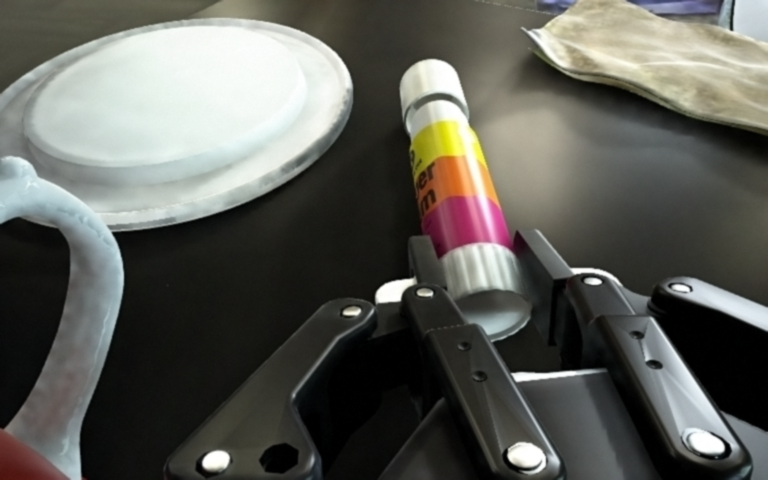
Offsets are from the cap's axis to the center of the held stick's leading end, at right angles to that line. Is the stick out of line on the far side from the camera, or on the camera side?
On the camera side, 2.1 mm.

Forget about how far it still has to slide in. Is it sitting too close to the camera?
Yes

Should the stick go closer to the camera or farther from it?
Farther
